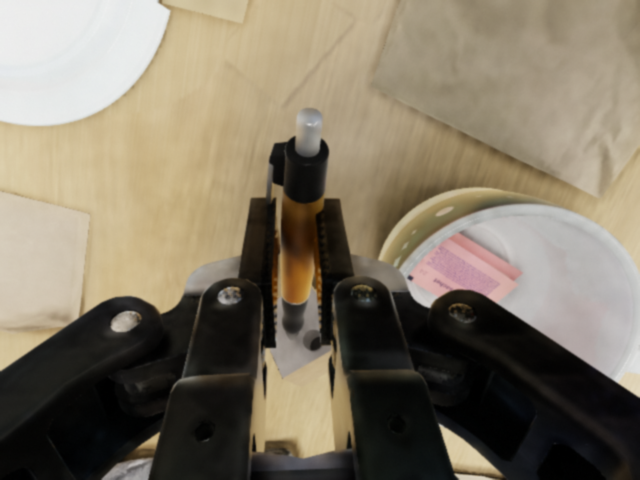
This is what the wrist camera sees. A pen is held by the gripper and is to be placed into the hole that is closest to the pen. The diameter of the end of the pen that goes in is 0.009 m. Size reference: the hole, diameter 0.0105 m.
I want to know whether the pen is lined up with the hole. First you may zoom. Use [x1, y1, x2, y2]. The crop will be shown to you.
[240, 300, 340, 400]
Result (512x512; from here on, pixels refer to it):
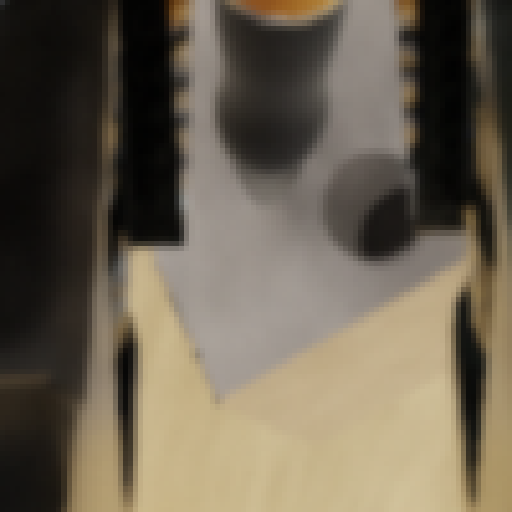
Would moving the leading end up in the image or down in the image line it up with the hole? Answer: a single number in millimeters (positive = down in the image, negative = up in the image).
0.6
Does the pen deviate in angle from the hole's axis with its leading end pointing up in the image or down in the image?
Down
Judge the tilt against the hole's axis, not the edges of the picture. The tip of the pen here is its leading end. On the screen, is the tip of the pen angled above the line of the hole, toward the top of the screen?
No
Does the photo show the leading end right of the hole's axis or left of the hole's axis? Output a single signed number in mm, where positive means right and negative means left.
-9.9
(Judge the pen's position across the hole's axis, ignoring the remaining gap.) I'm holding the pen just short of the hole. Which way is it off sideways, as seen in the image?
Left.
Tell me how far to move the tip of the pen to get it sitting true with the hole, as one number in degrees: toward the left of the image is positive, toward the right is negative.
-16°
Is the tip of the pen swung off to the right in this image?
No.
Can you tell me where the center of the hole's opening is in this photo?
(374, 205)
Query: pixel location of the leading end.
(264, 194)
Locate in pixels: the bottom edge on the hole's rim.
(374, 260)
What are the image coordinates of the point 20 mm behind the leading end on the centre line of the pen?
(271, 116)
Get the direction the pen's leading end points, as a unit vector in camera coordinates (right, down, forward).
[-0.08, 0.54, 0.84]
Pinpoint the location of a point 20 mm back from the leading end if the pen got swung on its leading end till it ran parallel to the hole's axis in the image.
(208, 149)
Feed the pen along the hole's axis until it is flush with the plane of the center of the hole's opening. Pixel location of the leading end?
(275, 202)
